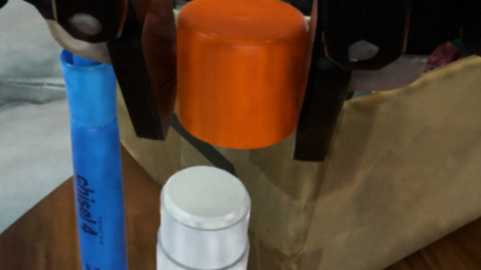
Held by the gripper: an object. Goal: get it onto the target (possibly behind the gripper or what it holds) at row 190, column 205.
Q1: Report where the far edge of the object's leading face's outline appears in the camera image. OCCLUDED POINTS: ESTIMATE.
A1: [237, 87]
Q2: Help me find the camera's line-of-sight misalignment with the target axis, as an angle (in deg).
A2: 47.8°
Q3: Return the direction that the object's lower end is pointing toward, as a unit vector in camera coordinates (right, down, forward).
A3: [-0.01, 0.82, 0.57]
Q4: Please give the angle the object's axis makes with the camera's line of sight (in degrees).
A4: 58.3°
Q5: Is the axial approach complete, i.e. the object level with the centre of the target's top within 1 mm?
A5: no
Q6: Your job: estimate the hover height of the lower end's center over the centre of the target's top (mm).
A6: 28.2 mm
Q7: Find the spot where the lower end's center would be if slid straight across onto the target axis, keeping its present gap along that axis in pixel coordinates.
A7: [211, 103]
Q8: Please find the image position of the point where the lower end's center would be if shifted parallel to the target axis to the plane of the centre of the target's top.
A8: [226, 203]
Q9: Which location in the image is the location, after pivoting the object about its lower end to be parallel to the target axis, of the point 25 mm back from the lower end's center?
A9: [246, 17]
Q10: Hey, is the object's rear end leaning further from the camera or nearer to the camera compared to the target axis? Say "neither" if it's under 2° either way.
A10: further
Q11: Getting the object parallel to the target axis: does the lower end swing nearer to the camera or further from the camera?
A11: further
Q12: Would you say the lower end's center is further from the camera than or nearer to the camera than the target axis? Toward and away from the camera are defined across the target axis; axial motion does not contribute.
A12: nearer
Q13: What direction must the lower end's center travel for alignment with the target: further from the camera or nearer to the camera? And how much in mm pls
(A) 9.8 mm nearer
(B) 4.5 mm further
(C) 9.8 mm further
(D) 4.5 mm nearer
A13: B
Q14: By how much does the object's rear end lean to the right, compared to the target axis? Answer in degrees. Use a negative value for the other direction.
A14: -0.9
